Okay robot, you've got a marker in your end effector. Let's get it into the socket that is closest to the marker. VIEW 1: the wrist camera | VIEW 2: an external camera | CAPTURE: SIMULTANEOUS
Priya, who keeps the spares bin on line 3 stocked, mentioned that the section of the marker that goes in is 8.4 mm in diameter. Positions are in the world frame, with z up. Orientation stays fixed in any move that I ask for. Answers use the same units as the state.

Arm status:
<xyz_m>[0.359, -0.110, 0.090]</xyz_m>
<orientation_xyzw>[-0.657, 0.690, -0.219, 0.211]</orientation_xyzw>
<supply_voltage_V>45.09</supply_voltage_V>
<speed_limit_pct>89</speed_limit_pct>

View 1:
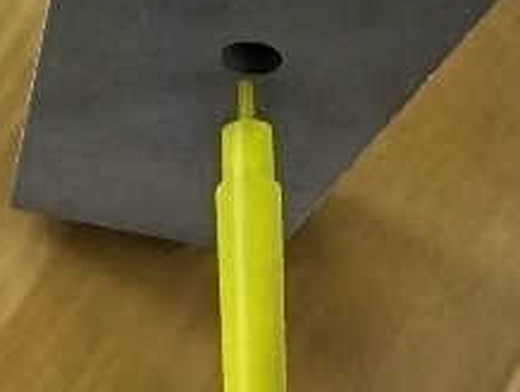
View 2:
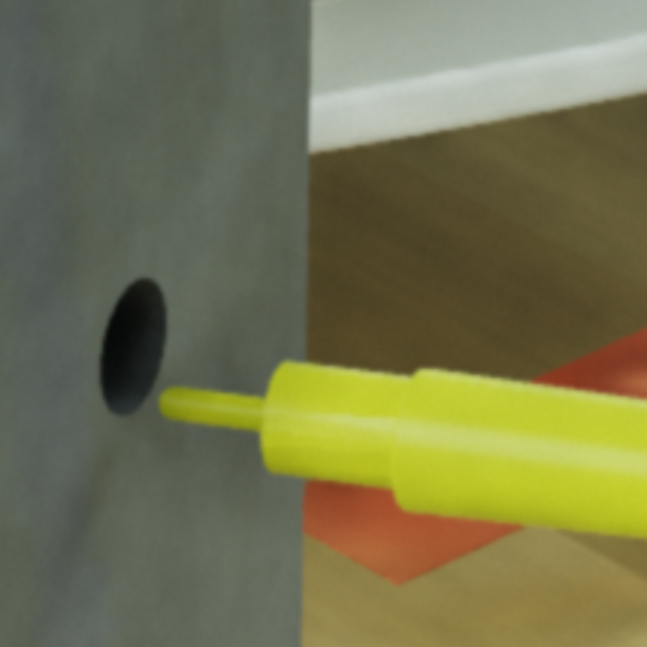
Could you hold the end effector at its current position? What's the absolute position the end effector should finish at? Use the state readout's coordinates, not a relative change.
[0.359, -0.110, 0.090]
